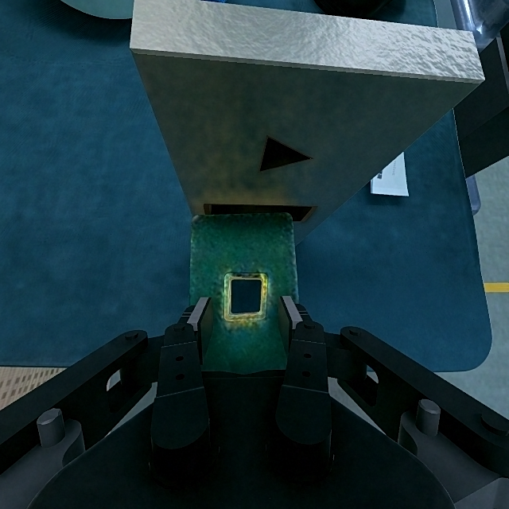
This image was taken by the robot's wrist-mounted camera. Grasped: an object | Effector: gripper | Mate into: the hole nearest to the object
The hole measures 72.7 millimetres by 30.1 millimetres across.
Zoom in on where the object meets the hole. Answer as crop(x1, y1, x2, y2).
crop(70, 160, 370, 460)
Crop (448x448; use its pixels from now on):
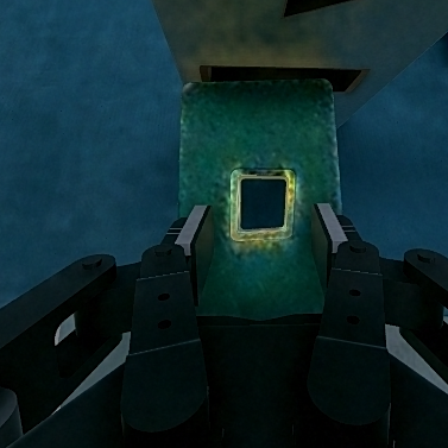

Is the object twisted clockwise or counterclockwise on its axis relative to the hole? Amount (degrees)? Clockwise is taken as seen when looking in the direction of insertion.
5° counterclockwise

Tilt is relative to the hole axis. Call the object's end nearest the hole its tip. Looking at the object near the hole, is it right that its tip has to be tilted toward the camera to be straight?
No

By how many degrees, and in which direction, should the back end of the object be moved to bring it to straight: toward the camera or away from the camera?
3°, toward the camera

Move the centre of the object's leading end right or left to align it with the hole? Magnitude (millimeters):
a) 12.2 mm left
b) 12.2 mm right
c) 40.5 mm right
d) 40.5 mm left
b

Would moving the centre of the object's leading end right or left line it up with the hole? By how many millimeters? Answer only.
12.2 mm right
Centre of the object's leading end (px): [258, 87]
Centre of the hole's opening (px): [282, 80]
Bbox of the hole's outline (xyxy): [207, 67, 363, 91]
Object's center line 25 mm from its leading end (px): [259, 137]
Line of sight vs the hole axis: 69°
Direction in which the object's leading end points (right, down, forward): [-0.03, -0.99, 0.16]
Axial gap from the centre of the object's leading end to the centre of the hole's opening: 4.2 mm
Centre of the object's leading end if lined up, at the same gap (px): [283, 88]
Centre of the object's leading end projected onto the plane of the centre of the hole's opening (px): [258, 79]
